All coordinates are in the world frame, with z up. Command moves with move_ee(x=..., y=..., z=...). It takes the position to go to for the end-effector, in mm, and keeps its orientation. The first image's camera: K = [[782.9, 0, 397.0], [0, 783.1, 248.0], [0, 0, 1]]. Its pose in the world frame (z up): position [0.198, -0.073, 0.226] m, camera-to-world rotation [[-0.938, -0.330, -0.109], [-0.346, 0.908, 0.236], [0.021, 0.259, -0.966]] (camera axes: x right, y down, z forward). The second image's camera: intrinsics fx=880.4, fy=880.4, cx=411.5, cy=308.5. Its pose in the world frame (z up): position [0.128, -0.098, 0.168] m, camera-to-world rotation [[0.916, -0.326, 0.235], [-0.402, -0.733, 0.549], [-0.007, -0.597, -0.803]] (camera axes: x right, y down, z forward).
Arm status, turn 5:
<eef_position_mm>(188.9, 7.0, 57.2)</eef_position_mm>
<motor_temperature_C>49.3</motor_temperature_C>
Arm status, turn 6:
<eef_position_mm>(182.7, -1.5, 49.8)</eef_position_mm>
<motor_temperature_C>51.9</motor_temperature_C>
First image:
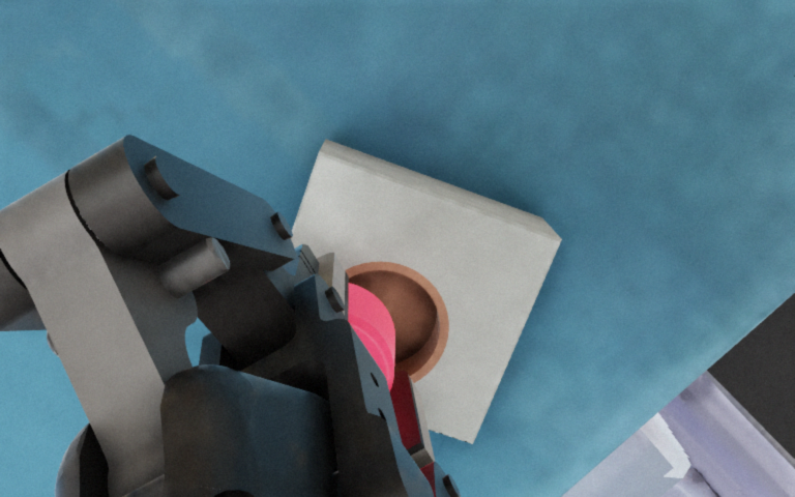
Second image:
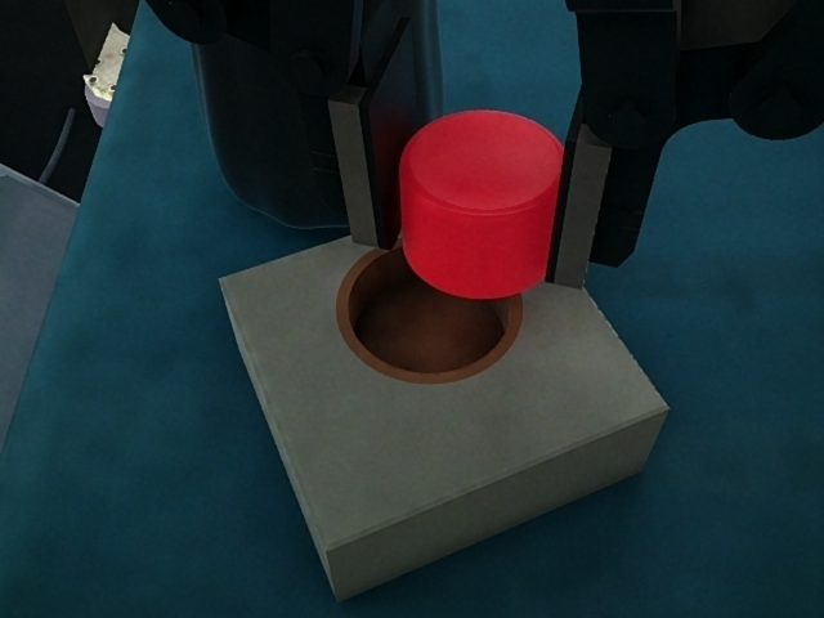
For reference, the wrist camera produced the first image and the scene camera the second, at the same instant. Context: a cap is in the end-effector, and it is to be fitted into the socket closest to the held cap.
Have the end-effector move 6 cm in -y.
move_ee(x=182.7, y=-61.5, z=49.8)
